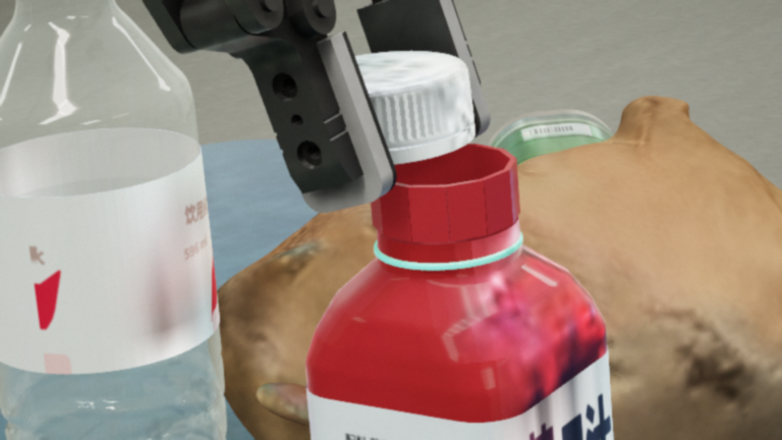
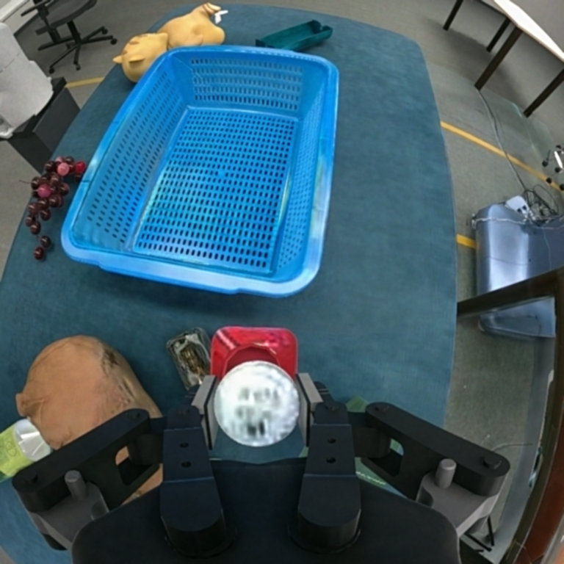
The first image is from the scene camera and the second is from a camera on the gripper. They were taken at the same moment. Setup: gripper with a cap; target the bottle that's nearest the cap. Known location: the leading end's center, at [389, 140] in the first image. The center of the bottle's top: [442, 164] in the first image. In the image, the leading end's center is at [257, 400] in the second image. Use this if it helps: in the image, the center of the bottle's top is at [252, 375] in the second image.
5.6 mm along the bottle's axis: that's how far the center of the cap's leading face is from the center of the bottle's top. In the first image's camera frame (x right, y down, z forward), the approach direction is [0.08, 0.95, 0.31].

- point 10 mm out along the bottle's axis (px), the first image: [439, 123]
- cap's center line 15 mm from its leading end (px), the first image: [382, 78]
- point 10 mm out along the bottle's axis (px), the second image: [251, 377]
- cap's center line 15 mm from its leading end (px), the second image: [257, 406]
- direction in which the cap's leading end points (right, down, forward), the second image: [-0.07, 0.22, 0.97]
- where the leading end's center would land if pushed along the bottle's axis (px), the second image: [257, 398]
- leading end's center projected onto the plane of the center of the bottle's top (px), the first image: [391, 164]
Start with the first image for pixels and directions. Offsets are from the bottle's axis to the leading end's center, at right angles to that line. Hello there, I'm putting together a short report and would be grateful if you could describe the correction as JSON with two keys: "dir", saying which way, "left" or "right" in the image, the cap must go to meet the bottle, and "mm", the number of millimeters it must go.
{"dir": "right", "mm": 12}
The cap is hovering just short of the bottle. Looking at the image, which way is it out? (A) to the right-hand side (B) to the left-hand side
B
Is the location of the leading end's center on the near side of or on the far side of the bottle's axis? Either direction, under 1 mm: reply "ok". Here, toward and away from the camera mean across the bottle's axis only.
far side
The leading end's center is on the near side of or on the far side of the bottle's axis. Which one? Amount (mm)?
far side, 4 mm
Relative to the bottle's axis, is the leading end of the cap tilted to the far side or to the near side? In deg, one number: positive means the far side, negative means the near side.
-1
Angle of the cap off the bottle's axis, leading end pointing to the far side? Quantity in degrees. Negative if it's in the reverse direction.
-1
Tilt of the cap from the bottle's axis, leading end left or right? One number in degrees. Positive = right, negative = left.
1
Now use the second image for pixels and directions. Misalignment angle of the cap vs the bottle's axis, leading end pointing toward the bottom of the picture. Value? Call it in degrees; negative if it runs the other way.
-1
